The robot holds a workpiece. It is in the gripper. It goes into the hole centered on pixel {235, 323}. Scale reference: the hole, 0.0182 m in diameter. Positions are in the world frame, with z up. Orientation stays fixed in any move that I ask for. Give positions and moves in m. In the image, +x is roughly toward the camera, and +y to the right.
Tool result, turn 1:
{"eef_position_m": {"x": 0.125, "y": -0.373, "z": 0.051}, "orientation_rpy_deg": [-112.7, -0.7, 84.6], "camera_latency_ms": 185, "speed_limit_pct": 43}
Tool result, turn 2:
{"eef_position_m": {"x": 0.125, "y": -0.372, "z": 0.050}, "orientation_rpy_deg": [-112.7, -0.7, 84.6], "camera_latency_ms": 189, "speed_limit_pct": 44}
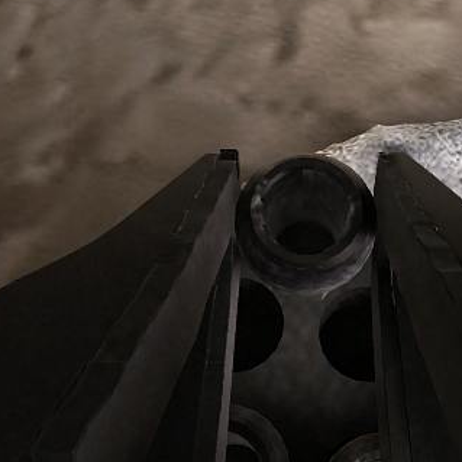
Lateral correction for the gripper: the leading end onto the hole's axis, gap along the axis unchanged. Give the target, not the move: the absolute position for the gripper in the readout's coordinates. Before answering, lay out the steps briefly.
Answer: Now at {"x": 0.125, "y": -0.372, "z": 0.050}
Move by {"x": 0.009, "y": -0.014, "z": 0.000}
x: 0.125 + 0.009 = 0.134
y: -0.372 - 0.014 = -0.386
z: 0.050 + 0.000 = 0.050
Final answer: {"x": 0.134, "y": -0.386, "z": 0.050}

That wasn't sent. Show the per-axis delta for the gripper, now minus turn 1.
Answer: {"x": 0.000, "y": 0.001, "z": -0.001}
